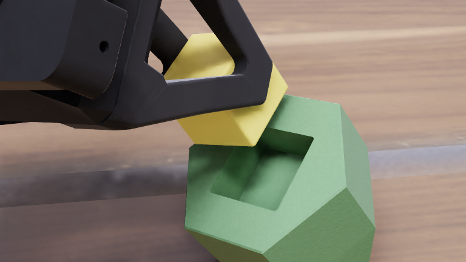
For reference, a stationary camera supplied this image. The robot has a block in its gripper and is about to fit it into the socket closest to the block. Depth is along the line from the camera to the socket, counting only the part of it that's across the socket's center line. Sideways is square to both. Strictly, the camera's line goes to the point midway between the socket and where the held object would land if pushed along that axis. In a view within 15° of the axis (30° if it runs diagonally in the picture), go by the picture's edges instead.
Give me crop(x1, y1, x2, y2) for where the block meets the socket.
crop(170, 0, 410, 240)
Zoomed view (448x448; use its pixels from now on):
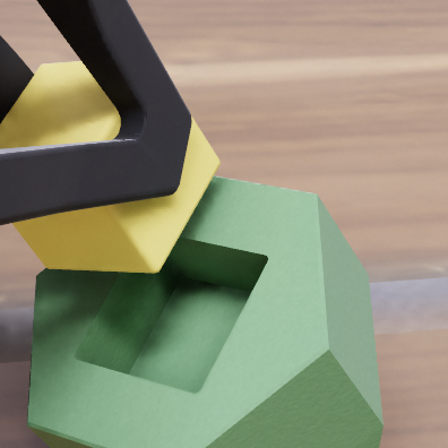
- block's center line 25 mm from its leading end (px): (63,117)
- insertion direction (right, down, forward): [0.45, 0.55, 0.70]
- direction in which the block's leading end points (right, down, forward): [0.48, 0.66, 0.58]

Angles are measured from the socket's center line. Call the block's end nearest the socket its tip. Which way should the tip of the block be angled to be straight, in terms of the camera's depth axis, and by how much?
Away from the camera, 9°

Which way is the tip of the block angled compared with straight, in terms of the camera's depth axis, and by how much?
Toward the camera, 9°
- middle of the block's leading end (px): (134,217)

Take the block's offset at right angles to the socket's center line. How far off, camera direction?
17 mm too far from the camera.

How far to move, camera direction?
17 mm toward the camera.
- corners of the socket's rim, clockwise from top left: (144,229), (270,256), (198,394), (72,358)
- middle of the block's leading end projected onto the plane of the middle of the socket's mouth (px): (148,234)

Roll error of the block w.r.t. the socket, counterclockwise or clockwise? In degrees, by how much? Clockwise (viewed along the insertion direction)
counterclockwise, 6°

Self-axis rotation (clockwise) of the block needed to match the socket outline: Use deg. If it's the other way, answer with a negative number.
6
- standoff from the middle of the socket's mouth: 6 mm
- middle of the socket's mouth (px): (170,308)
